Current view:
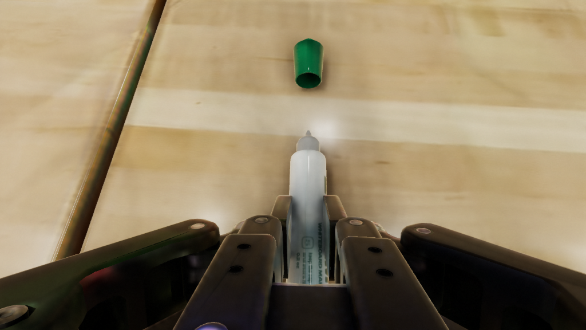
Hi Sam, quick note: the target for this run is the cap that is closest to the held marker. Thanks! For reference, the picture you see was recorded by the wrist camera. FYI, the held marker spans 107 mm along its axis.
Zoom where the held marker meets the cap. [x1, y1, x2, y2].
[200, 20, 400, 220]
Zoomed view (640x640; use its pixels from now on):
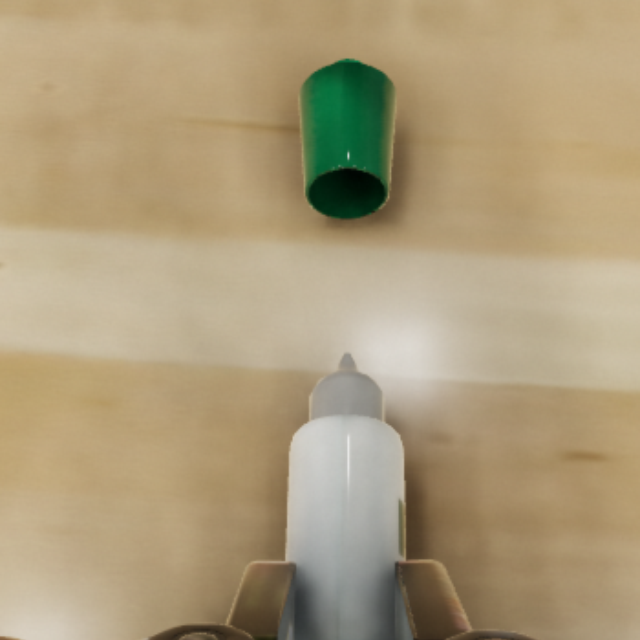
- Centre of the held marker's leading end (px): (347, 354)
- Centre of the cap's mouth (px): (346, 194)
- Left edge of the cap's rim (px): (308, 194)
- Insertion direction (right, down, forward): [0.03, -0.93, 0.37]
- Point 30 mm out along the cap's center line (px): (345, 342)
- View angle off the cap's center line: 52°
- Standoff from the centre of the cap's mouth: 33 mm
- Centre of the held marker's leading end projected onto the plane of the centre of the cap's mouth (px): (348, 186)
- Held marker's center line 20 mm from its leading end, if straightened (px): (346, 468)
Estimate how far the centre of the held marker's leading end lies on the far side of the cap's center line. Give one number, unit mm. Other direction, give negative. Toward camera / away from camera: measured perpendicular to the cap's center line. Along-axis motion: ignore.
-2
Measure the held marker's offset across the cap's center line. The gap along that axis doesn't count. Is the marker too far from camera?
No
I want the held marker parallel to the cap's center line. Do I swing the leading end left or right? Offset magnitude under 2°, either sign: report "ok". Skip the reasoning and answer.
ok
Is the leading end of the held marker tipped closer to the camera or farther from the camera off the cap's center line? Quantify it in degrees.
3° farther
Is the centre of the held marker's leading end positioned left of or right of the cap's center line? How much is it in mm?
0 mm
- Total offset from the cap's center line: 2 mm
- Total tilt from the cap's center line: 3°
